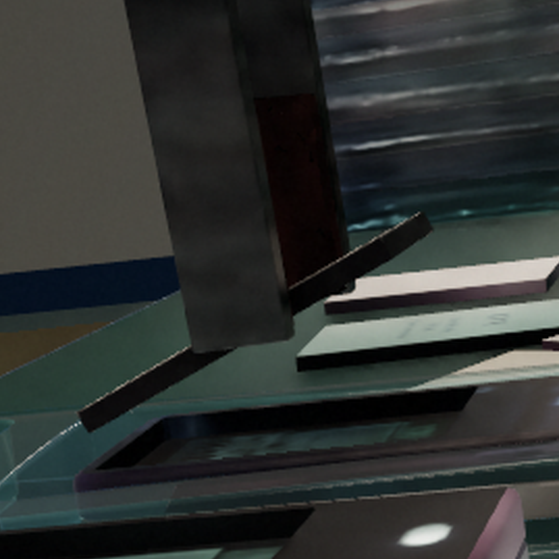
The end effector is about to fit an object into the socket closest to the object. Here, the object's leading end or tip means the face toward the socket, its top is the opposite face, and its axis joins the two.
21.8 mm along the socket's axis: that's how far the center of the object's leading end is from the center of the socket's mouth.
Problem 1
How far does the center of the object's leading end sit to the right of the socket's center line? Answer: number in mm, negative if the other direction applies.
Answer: -2

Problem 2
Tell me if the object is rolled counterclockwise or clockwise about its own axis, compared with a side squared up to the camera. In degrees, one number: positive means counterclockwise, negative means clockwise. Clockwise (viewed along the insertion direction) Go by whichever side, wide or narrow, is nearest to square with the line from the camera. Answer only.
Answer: -18

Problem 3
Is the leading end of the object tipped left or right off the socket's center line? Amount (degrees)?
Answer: 22° right

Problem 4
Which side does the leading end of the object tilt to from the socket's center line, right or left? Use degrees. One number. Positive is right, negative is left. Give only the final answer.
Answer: +22

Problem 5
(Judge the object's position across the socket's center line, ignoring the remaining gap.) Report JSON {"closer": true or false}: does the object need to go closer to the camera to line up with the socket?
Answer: {"closer": false}

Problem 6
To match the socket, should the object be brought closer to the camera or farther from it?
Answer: Farther

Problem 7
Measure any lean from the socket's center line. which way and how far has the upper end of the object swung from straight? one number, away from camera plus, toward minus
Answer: +8°

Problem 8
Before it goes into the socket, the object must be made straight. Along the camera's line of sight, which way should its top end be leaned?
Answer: Toward the camera

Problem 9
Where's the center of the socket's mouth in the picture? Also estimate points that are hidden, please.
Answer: (293, 427)

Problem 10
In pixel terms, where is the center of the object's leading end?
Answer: (267, 329)

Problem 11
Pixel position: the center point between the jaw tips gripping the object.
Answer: (279, 314)

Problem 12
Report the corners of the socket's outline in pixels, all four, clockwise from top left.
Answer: (90, 471), (162, 417), (481, 386), (444, 437)

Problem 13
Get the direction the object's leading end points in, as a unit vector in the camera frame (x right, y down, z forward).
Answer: [0.50, 0.86, 0.11]

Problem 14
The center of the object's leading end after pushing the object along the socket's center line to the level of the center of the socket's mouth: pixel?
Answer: (284, 439)

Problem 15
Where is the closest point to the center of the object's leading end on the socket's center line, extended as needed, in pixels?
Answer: (276, 319)
